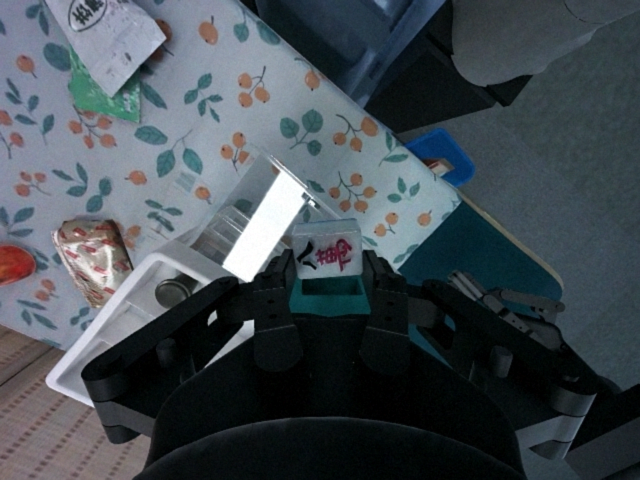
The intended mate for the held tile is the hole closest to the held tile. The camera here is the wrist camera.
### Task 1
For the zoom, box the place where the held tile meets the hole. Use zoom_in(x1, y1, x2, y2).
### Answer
zoom_in(230, 180, 400, 350)
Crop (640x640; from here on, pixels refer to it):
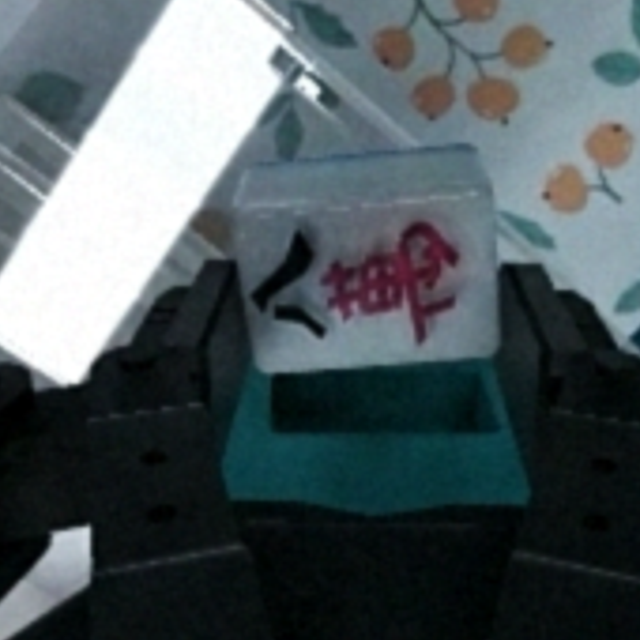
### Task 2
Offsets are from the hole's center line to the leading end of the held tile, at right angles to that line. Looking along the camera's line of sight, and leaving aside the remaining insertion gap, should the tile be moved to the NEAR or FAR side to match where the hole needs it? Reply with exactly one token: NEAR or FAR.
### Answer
FAR
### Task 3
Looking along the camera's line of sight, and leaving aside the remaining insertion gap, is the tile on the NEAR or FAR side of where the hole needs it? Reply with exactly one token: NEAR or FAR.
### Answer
NEAR
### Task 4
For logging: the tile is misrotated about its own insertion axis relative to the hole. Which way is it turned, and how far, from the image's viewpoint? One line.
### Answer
clockwise 4 degrees
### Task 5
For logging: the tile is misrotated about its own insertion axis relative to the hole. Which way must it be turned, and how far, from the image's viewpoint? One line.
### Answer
counterclockwise 4 degrees
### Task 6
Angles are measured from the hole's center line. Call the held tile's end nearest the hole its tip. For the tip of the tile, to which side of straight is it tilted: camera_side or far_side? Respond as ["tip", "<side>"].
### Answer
["tip", "far_side"]
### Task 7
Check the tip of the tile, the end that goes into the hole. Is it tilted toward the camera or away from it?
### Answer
Away from it
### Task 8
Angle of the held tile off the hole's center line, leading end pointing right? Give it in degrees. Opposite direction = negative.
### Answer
8
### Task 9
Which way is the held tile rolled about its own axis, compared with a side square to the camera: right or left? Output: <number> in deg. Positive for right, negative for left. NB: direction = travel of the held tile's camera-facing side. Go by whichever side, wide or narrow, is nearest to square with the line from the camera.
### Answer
-3
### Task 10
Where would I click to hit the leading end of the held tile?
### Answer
[377, 338]
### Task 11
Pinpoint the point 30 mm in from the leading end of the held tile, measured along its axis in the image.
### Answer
[360, 188]
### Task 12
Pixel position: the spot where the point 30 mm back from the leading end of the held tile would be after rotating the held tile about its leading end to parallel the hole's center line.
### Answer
[384, 183]
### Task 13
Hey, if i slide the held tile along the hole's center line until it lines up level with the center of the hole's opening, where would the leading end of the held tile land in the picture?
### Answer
[371, 456]
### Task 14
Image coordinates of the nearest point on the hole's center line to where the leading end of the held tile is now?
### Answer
[386, 292]
